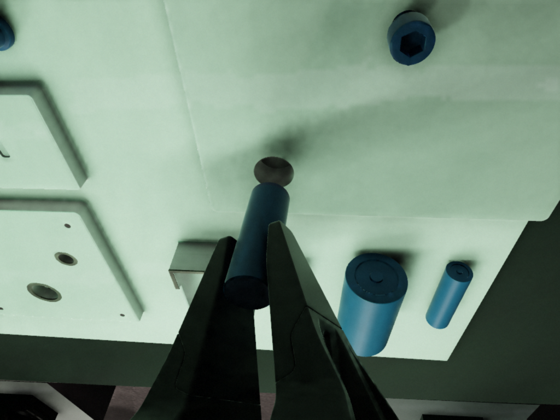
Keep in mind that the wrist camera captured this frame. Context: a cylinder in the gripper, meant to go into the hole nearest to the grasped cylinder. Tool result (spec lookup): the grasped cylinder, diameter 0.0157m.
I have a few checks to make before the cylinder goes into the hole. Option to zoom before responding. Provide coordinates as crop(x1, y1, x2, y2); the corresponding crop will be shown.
crop(160, 120, 370, 330)
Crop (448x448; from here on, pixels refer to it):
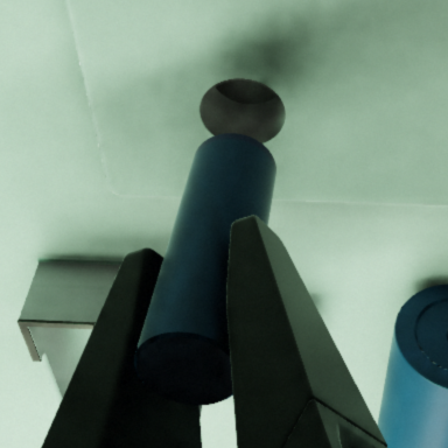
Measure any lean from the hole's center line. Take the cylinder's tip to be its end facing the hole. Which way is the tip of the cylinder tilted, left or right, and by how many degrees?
Right, 2.7 degrees
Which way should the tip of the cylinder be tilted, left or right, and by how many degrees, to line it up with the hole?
Left, 2.7 degrees
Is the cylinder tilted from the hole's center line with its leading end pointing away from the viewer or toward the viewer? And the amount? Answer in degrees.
away, 5.6 degrees
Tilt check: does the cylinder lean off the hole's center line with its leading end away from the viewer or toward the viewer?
away
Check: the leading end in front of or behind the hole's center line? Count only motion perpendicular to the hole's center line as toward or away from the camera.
behind
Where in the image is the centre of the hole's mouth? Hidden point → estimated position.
(242, 113)
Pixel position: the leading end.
(235, 166)
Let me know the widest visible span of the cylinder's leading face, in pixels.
84 px
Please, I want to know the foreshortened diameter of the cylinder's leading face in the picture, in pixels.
66 px
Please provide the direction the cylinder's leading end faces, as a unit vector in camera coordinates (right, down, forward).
[0.12, -0.62, 0.78]
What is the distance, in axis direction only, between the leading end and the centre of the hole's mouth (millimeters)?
13.4 mm
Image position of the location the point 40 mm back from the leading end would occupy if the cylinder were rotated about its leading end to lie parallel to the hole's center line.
(208, 343)
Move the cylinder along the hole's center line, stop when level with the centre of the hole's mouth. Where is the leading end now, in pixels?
(241, 120)
